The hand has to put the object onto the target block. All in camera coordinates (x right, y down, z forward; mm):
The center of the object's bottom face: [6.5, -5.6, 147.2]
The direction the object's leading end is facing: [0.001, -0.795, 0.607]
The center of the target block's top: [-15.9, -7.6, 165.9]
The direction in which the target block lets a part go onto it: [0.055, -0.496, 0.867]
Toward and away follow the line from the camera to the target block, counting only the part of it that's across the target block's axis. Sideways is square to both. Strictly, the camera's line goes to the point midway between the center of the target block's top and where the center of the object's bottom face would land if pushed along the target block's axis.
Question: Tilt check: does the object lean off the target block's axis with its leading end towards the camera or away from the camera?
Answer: towards

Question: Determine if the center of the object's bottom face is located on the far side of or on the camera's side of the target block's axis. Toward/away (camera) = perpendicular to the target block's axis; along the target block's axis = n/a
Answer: camera's side

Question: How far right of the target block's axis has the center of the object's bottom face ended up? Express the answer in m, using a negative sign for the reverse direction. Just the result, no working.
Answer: 0.0217

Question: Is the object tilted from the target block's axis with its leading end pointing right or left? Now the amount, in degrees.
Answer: 6.6° left
